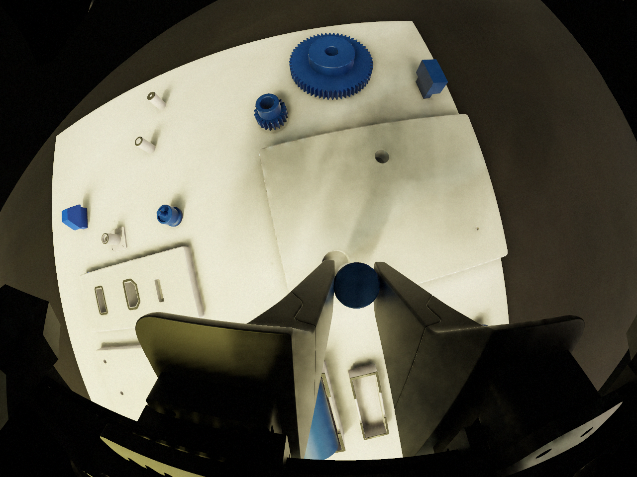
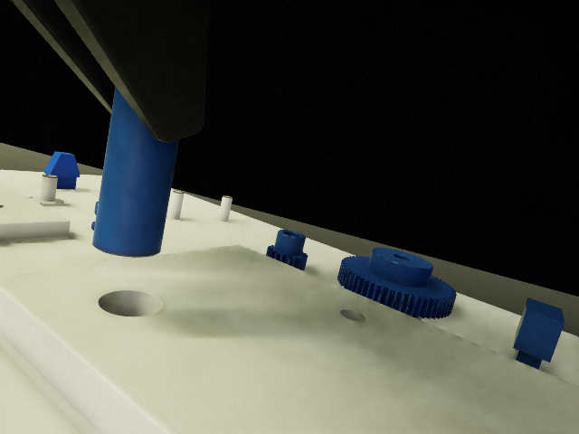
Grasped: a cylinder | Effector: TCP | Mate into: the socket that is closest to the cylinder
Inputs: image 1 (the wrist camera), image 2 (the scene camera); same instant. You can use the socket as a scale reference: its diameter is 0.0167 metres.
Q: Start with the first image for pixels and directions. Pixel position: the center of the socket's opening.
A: (336,264)
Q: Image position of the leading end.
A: (350,278)
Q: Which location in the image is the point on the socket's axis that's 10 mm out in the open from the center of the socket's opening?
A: (336,265)
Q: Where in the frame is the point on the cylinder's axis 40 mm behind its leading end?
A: (355,283)
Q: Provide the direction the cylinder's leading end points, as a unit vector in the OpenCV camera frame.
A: [0.07, 0.09, 0.99]
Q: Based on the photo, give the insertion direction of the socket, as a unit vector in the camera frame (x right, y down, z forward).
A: [0.02, 0.06, 1.00]
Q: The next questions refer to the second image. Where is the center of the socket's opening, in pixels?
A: (131,302)
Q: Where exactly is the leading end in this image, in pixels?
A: (127,248)
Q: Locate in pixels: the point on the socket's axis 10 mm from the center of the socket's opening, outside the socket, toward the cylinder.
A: (136,269)
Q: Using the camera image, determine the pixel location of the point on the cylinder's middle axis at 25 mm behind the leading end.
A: (142,150)
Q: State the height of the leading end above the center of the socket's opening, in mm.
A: 18.7 mm
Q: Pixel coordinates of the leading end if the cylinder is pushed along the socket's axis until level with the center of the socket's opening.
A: (117,316)
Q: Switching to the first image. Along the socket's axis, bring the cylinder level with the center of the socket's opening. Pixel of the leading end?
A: (347,275)
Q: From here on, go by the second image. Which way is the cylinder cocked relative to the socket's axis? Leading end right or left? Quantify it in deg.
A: Left, 0.5°
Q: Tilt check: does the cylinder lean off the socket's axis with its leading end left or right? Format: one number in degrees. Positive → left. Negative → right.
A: 0.5
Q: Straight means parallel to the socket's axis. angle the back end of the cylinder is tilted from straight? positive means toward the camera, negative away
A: -3.5°
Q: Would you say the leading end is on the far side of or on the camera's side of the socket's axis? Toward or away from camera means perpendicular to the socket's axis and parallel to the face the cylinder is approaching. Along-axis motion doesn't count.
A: Camera's side
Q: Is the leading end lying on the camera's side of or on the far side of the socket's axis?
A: Camera's side
